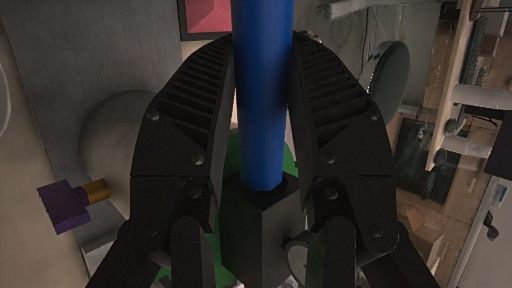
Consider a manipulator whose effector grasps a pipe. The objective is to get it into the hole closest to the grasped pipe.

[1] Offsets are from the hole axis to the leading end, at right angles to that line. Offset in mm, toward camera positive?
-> 3 mm
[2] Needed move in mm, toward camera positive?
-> -3 mm
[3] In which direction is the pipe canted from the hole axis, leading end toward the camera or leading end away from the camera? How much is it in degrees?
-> Away, 15°
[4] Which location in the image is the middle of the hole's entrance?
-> [262, 182]
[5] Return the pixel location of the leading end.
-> [261, 177]
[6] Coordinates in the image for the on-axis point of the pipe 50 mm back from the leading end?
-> [261, 98]
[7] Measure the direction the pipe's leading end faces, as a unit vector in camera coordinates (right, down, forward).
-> [0.01, 0.77, 0.63]
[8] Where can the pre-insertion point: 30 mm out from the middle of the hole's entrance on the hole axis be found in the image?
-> [262, 133]
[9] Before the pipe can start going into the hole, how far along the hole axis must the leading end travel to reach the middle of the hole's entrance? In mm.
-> 5 mm
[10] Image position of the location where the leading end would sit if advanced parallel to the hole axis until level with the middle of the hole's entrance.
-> [261, 184]
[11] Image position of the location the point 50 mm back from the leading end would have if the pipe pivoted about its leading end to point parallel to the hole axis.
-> [262, 87]
